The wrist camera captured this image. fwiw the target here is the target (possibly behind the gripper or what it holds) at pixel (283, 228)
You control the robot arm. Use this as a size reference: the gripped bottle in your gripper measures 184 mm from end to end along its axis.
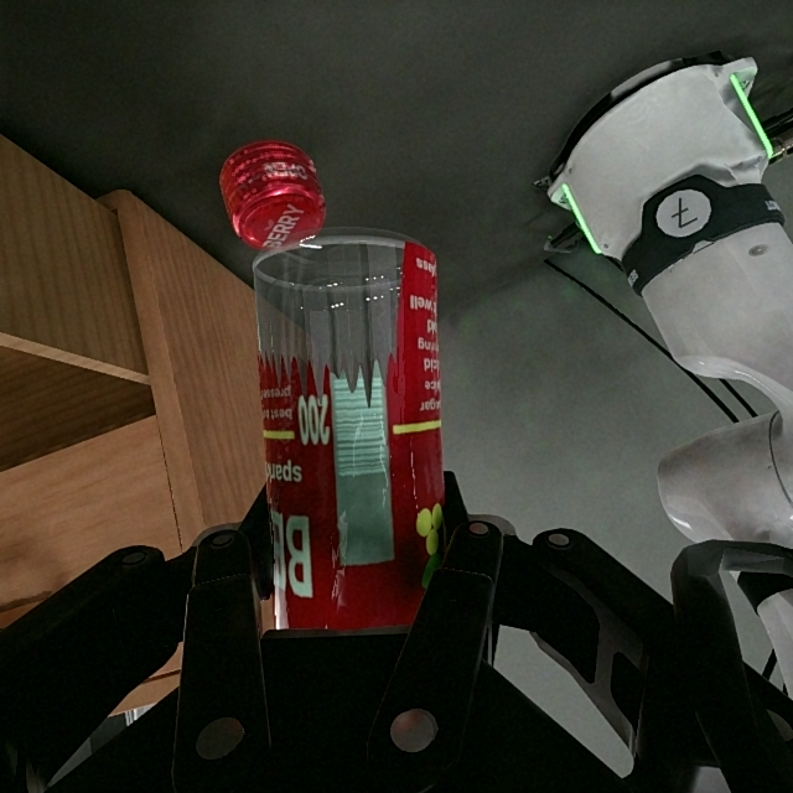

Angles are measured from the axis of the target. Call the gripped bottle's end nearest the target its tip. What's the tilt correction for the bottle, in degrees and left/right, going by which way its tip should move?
14° left
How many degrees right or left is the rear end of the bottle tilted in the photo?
14° left.
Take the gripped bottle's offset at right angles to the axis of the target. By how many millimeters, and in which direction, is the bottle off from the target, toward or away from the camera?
6 mm away from the camera
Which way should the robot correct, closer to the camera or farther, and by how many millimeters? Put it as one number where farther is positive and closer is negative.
-6 mm
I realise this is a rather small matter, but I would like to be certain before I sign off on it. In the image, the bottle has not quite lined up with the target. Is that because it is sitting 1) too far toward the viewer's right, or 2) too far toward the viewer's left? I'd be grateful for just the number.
1
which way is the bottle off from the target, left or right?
right
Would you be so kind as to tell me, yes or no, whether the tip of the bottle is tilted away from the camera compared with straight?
No
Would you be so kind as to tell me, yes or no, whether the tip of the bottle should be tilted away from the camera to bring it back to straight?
Yes
